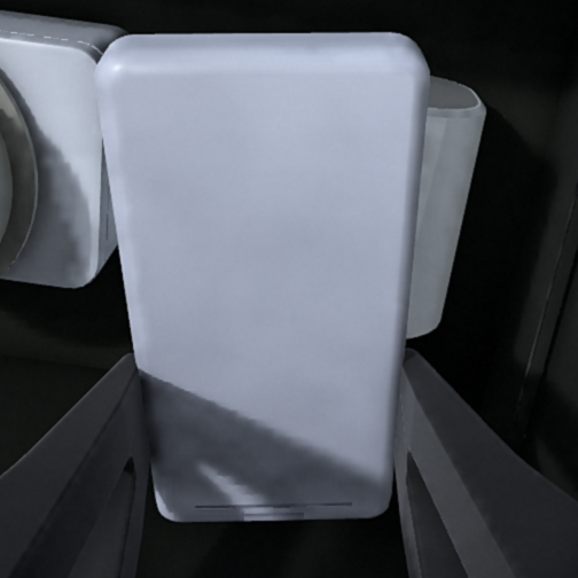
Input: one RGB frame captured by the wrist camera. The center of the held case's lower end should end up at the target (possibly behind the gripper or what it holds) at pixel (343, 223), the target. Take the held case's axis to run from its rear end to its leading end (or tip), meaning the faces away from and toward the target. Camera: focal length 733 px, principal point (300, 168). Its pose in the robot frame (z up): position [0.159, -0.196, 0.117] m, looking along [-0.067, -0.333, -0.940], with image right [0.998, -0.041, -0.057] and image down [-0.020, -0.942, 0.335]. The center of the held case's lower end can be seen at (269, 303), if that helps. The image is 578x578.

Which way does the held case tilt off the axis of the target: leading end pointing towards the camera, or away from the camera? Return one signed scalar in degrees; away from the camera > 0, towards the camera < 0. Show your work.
Leading end at (269, 303)
10 mm back along its center line: (269, 352)
If it were straight, that would be at (262, 341)
The difference has a component of 10.3 px away from the camera
At about 6.44 px/mm, that's 10.3 / 6.44 = 1.6 mm
Its rear end leans asin(1.6 / 10) = 9° that way, so its leading end points towards the camera
Final answer: -9

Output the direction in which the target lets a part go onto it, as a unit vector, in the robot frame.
[0.00, 0.00, -1.00]

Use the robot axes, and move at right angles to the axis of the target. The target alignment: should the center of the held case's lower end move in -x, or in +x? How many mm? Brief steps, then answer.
Move right ≈ 10.1 mm, along [0.99, -0.13, 0.00]
Move away from the camera ≈ -6.6 mm, along [-0.13, -0.99, 0.00]
x: 10.1 × 0.99 + -6.6 × -0.13 = 10.9 mm
Final answer: +x, 10.9 mm

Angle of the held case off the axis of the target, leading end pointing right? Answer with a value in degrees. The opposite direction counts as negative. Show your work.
Leading end at (269, 303)
10 mm back along its center line: (269, 352)
If it were straight, that would be at (262, 341)
The difference has a component of 7.0 px right
At about 7.51 px/mm, that's 7.0 / 7.51 = 0.9 mm
Its rear end leans asin(0.9 / 10) = 5° that way, so its leading end points left
Final answer: -5

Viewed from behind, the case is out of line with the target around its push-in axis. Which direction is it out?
Counterclockwise

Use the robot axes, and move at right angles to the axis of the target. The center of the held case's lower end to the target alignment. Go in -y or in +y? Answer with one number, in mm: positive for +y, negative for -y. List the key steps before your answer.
Move right ≈ 10.1 mm, along [0.99, -0.13, 0.00]
Move away from the camera ≈ -6.6 mm, along [-0.13, -0.99, 0.00]
y: 10.1 × -0.13 + -6.6 × -0.99 = 5.2 mm
Final answer: 5.2

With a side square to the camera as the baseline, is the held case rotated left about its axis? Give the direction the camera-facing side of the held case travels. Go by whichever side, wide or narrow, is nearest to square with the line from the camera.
yes

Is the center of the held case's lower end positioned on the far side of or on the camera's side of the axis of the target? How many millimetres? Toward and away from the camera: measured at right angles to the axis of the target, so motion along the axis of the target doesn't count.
far side, 6.6 mm

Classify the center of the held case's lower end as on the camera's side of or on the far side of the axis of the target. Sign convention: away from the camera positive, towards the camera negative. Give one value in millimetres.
6.6

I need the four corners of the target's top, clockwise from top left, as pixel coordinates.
(268, 86), (459, 112), (410, 346), (241, 322)

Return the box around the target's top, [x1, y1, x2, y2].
[241, 86, 459, 346]

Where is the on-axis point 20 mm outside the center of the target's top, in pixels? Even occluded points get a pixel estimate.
(343, 282)

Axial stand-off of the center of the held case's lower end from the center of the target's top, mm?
16.2 mm

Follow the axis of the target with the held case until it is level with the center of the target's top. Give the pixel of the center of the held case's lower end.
(279, 253)

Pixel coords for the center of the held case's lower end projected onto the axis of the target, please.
(343, 270)
